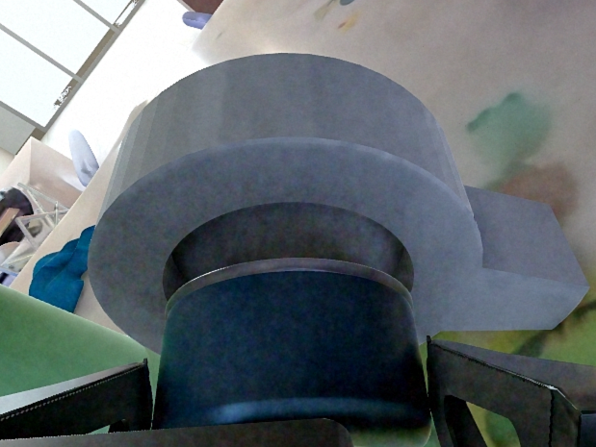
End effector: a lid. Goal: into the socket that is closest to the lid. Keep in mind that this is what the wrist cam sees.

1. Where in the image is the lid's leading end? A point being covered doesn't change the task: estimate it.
x=290, y=312

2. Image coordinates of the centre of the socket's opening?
x=290, y=289

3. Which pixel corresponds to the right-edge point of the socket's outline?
x=412, y=285

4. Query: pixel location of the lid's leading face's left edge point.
x=168, y=316

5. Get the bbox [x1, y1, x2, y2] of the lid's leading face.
[166, 255, 412, 351]

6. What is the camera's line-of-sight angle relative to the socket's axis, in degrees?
54°

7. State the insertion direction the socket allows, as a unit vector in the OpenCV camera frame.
[-0.06, -0.71, 0.71]

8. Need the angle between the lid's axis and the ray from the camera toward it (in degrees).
68°

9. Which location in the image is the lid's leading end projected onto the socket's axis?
x=290, y=313

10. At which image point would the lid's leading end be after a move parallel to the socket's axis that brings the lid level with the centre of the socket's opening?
x=290, y=288

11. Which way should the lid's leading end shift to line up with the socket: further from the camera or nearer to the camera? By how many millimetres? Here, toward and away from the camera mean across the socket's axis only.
further, 0.7 mm

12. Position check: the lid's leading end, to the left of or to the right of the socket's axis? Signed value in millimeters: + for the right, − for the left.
0.0

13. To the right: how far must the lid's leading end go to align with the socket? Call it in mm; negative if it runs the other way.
0.0

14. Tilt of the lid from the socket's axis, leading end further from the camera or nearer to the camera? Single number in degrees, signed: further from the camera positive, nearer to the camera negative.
-12

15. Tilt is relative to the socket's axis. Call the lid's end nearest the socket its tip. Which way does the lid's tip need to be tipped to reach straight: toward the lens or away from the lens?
Away from the lens, by 12°.
